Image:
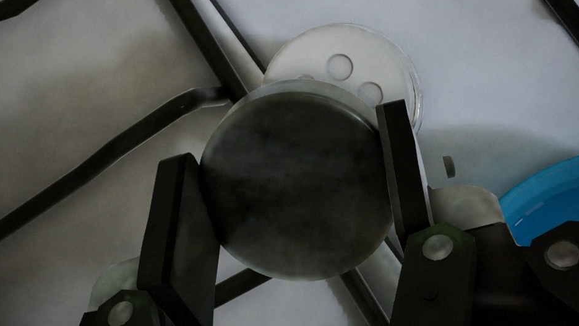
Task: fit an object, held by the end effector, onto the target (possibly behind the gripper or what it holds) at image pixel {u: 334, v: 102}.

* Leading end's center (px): [302, 170]
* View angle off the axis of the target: 7°
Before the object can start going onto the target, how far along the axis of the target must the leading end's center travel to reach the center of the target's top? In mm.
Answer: Unclear from nearly end-on: about 6 to 25 mm. A side view would settle it.
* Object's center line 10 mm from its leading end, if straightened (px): [294, 173]
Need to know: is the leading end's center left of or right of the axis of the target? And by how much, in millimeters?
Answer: 6.6 mm left
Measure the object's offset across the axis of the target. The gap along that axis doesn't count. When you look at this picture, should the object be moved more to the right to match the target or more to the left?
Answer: right
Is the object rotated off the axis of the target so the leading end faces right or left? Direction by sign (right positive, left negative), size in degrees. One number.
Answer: -4
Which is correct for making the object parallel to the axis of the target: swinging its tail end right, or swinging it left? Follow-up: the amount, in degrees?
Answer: 4° left
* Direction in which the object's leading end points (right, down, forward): [0.11, -0.31, 0.94]
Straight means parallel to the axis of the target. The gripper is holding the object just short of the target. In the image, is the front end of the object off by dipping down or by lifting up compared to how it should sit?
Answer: up
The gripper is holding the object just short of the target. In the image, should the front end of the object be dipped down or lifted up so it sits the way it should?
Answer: down
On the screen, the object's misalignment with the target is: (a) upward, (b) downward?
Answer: (b) downward
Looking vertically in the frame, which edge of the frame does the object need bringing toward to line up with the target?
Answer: The top edge
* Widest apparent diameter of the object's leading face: 189 px
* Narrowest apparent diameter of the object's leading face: 176 px
